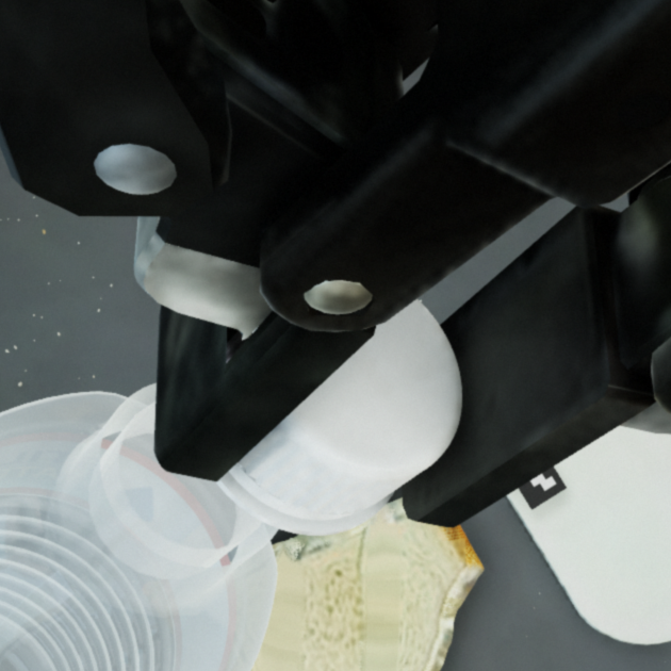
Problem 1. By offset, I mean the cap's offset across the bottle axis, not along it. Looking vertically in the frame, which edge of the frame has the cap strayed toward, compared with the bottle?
The bottom edge
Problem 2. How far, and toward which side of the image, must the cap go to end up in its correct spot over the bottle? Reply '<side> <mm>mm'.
left 1.9mm
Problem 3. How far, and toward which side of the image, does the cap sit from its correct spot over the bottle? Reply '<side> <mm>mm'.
right 1.9mm
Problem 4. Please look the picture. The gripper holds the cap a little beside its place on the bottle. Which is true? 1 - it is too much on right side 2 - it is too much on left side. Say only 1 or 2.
1
